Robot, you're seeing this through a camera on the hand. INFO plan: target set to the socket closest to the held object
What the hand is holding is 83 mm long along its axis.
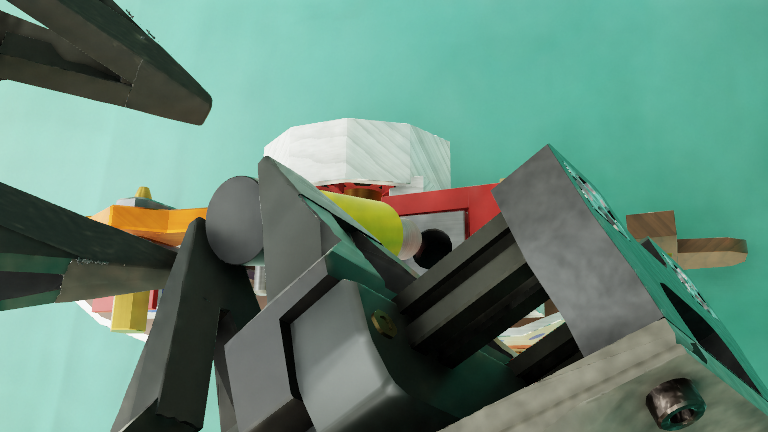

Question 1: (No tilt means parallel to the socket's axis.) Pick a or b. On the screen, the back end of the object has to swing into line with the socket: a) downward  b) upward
b

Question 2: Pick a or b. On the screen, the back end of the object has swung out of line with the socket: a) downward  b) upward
a

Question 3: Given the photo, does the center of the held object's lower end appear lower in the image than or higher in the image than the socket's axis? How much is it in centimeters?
higher, 0.1 cm

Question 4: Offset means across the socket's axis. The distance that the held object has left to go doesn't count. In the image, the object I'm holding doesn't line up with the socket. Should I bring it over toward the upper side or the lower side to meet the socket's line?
lower

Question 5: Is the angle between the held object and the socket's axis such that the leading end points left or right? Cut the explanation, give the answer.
right

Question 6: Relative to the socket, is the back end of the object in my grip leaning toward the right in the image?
No

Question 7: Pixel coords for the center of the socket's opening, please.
[431, 248]

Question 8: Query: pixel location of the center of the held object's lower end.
[407, 239]

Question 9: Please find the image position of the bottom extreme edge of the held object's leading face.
[408, 258]

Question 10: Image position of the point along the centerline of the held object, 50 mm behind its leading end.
[318, 229]

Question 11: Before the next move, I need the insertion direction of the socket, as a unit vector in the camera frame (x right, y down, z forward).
[0.38, 0.27, 0.88]

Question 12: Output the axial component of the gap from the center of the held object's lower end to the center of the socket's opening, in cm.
1.0 cm

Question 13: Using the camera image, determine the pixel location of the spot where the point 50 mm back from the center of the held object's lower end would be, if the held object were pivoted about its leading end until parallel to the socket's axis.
[343, 195]

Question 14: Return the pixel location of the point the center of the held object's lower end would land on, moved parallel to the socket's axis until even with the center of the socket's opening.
[416, 246]
